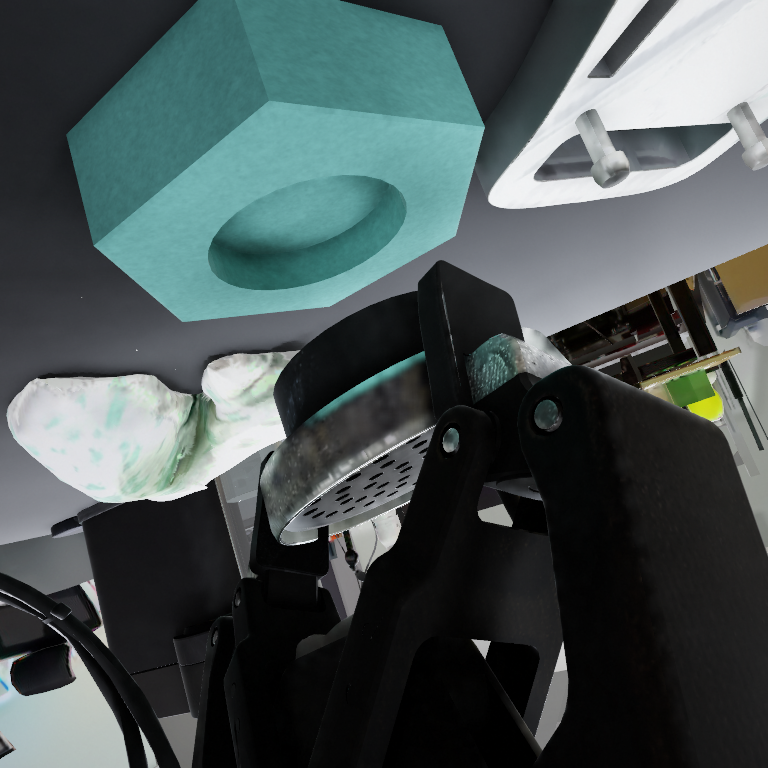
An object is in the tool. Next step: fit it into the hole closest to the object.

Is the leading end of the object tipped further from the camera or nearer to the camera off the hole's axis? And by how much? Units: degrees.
Further, 9°
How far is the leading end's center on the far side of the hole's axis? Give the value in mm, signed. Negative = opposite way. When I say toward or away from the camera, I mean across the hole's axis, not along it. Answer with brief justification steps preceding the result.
Leading end at [371, 357], hole at [310, 241]
Gap along the axis ≈ 46.4 mm
Pushed straight in, it lands at [324, 219]
Its miss has a component of 16.2 px nearer to the camera
Scale that way ≈ 1.55 px/mm
Offset = 16.2 / 1.55 = 10.5 mm
Answer: -10.5
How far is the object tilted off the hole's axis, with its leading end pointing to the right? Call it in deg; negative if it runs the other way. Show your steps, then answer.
Leading end at [371, 357]
30 mm back along its center line: [420, 445]
If it were straight, that would be at [405, 454]
The difference has a component of 16.2 px to the right
At about 3.59 px/mm, that's 16.2 / 3.59 = 4.5 mm
Its rear end leans asin(4.5 / 30) = 9° that way, so its leading end points to the left
Answer: -9
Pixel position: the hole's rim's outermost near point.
[288, 184]
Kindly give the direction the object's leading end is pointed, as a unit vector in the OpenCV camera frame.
[-0.45, -0.83, 0.33]
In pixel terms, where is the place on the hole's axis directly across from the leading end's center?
[354, 371]
